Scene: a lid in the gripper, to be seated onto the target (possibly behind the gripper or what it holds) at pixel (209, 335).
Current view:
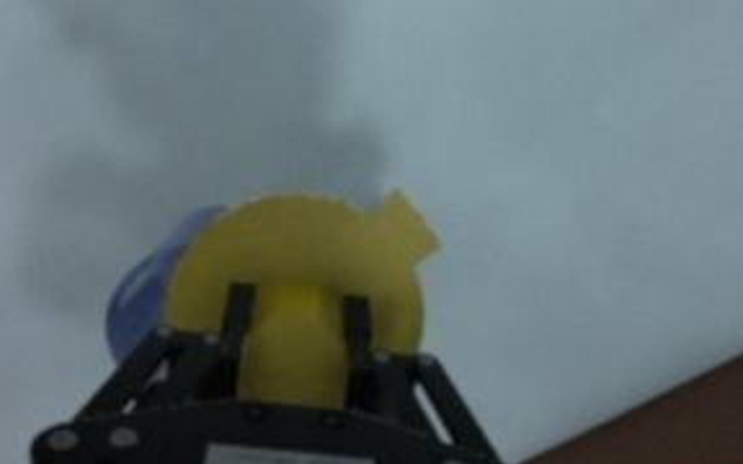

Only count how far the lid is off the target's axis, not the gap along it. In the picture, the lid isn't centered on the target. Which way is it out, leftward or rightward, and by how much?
Rightward, 24.1 mm
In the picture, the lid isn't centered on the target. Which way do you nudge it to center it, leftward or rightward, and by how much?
Leftward, 24.1 mm
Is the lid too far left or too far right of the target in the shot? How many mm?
Right, 24.1 mm
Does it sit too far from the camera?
No.
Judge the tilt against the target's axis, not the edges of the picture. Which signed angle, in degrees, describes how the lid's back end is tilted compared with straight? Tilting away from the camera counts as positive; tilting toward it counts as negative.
-10.2°
